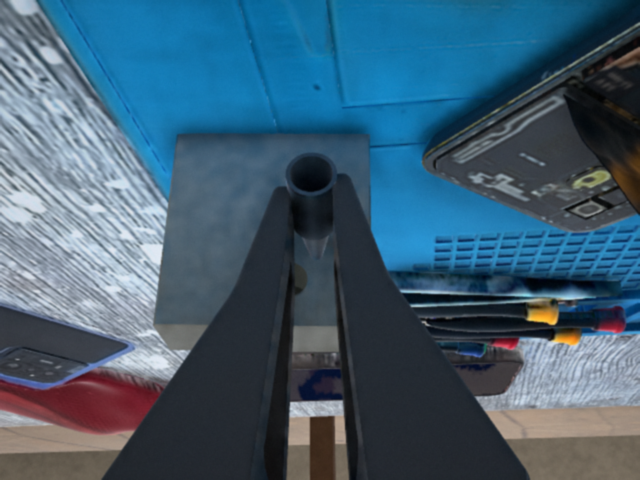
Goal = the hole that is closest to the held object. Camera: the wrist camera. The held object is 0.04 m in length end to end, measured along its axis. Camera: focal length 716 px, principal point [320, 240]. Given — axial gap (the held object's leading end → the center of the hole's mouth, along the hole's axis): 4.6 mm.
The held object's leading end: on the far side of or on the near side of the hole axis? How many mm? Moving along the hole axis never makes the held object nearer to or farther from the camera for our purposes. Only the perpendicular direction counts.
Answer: Far side, 3.5 mm
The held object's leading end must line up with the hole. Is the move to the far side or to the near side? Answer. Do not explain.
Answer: Near side
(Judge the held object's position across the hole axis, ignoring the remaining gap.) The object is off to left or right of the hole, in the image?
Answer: Right
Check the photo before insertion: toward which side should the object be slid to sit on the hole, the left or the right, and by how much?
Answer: The left, 7.7 mm
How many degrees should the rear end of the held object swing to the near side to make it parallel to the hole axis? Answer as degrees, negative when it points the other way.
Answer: 0
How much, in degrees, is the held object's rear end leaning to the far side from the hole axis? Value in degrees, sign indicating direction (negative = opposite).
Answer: 0
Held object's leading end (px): [316, 255]
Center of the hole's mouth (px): [288, 279]
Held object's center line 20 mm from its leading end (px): [315, 219]
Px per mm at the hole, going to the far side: 3.7
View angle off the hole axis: 23°
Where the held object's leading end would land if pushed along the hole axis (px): [317, 263]
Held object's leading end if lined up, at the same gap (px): [287, 272]
